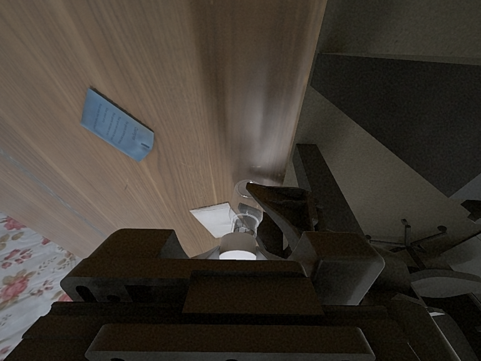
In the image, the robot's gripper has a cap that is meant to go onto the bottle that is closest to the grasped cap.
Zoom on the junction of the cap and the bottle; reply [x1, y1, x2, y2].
[200, 180, 300, 280]
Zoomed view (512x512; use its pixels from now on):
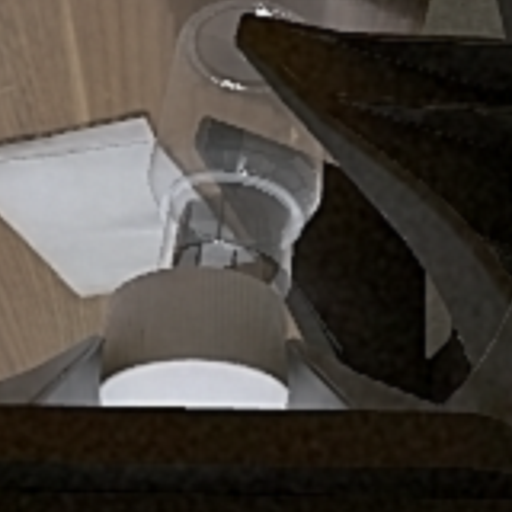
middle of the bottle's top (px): (224,268)
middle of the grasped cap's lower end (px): (195,312)
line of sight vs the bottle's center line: 60°
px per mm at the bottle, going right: 4.2
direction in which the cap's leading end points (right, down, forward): [0.01, -0.66, 0.75]
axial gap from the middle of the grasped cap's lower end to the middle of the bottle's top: 20.4 mm
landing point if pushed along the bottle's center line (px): (207,226)

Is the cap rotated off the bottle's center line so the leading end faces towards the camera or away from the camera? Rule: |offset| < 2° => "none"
none

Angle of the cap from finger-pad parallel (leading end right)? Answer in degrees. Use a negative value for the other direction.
0

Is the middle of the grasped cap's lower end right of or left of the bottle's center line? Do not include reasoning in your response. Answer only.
left

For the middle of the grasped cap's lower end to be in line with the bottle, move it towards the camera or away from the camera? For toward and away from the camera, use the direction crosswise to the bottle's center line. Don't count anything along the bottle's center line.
away

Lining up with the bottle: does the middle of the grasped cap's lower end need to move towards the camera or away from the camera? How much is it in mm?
away, 17.0 mm

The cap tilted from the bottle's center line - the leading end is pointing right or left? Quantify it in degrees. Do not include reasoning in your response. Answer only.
left, 7°

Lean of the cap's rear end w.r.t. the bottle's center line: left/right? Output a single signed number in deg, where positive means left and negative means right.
-7
